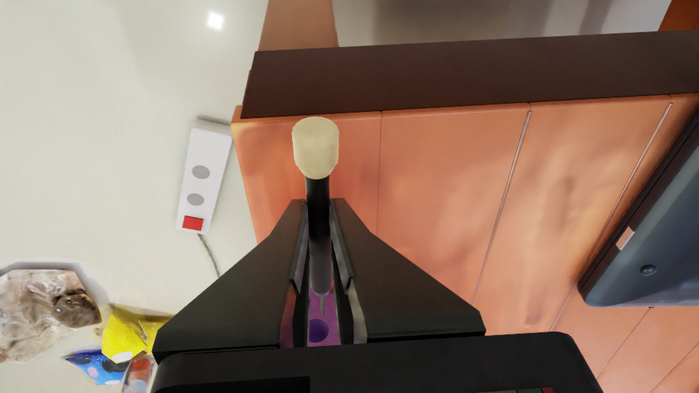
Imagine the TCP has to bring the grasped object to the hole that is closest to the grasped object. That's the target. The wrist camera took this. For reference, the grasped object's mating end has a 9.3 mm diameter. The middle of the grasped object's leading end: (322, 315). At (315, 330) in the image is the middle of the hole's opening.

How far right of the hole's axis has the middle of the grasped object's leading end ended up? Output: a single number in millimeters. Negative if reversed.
+3.7
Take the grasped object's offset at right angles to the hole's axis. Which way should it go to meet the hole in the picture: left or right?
Left
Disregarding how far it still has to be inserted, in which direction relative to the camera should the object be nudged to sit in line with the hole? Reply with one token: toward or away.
away
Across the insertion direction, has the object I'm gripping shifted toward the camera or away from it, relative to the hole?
It has shifted toward the camera.
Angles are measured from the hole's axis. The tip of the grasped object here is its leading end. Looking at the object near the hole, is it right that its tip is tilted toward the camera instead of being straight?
No
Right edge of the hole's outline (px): (329, 329)
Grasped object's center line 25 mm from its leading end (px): (321, 288)
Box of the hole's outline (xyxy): [302, 318, 329, 342]
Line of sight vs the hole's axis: 32°
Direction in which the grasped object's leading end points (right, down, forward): [-0.03, 0.66, 0.75]
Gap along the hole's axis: 14.1 mm
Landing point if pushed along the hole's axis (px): (323, 332)
